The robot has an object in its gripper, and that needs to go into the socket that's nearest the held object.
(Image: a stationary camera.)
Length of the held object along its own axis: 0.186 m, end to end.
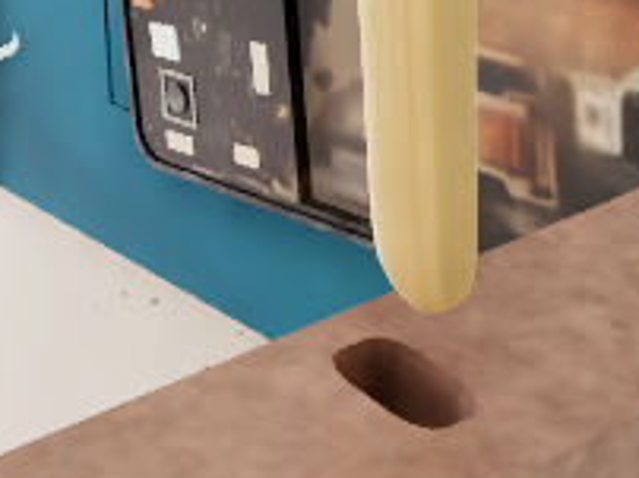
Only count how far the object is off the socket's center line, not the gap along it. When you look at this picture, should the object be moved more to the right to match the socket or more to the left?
left

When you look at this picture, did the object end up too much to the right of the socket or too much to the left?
right

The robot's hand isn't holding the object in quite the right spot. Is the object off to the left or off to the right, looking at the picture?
It's off to the right.

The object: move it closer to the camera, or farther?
Closer

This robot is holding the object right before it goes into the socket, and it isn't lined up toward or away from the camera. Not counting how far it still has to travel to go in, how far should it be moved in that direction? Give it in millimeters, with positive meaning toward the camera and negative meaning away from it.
+3.2 mm

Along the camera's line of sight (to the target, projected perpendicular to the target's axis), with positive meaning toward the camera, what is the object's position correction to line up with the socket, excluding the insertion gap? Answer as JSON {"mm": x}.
{"mm": 3.2}

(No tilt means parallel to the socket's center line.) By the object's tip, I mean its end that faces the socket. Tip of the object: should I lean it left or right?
Left.

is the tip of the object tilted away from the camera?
yes

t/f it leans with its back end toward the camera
true

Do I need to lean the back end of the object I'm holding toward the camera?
No.
